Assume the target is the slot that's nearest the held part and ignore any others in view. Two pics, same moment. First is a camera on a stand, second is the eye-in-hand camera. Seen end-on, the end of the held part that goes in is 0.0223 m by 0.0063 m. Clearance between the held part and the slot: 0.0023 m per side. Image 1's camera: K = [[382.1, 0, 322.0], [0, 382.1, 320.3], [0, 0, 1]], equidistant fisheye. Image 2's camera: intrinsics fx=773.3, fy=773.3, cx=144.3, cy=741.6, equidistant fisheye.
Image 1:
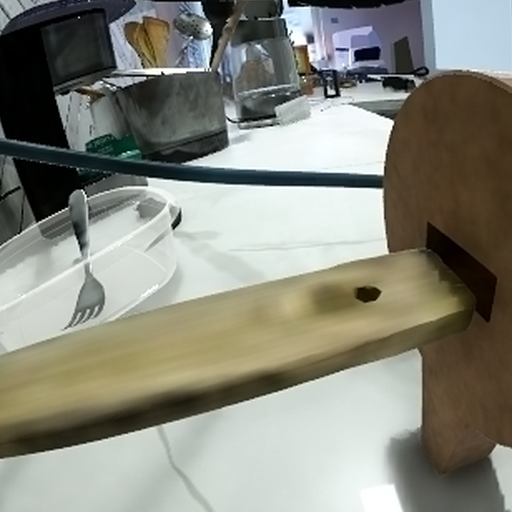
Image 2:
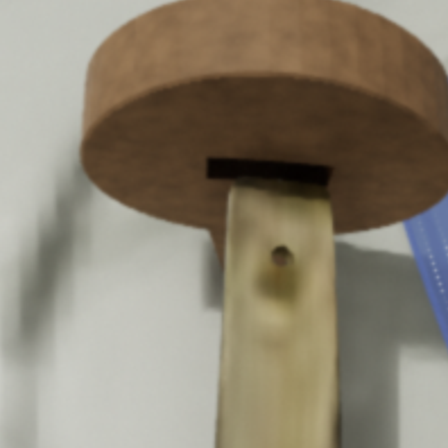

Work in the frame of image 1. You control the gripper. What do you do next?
Turn the held part 5° counterclockwise, as seen from its rear end. Shift the held part 3 mm up in the image. Then push it straight in.
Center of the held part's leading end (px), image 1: (453, 284)
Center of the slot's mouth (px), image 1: (456, 267)
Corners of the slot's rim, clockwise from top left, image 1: (426, 220), (497, 277), (489, 324), (425, 261)
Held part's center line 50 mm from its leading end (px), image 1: (208, 341)
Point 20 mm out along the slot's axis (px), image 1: (369, 289)
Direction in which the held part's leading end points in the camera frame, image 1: [0.96, -0.23, 0.13]
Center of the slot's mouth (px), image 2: (268, 171)
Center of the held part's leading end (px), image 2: (280, 184)
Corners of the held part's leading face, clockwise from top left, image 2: (236, 172), (328, 185), (322, 196), (232, 184)
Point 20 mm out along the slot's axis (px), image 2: (267, 251)
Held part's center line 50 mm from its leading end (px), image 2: (271, 395)
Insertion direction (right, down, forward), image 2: [0.04, -0.96, -0.26]
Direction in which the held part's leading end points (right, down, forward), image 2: [0.06, -0.97, -0.25]
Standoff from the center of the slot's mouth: 2 mm
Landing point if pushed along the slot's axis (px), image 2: (280, 176)
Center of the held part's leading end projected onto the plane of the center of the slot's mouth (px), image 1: (462, 281)
